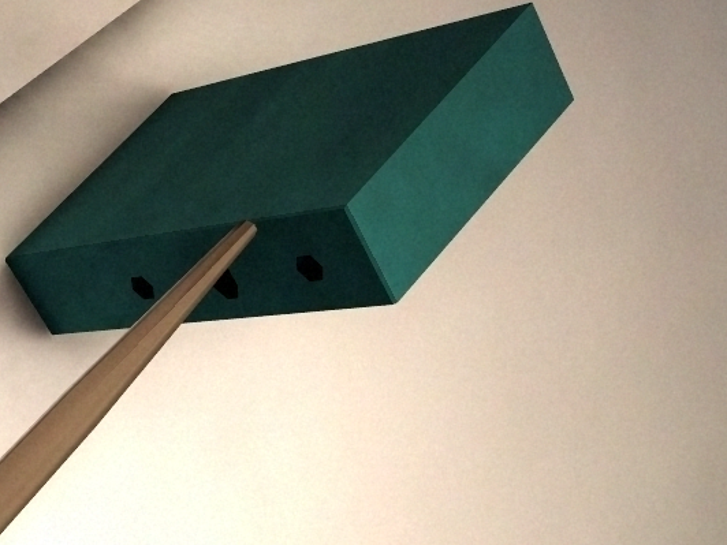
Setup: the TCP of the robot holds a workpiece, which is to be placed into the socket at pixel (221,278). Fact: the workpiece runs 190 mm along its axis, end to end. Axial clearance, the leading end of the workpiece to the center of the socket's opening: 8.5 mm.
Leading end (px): (247, 228)
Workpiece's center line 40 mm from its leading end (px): (54, 437)
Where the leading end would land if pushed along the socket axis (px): (286, 187)
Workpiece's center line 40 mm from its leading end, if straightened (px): (49, 438)

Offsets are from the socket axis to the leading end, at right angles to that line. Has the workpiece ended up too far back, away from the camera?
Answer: No

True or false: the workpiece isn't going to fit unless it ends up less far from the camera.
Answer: False

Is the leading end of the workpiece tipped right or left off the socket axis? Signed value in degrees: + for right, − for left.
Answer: 0

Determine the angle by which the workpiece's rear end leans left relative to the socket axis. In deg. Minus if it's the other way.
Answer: 0

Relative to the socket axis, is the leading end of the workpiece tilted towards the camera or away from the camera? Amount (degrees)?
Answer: Away, 1°
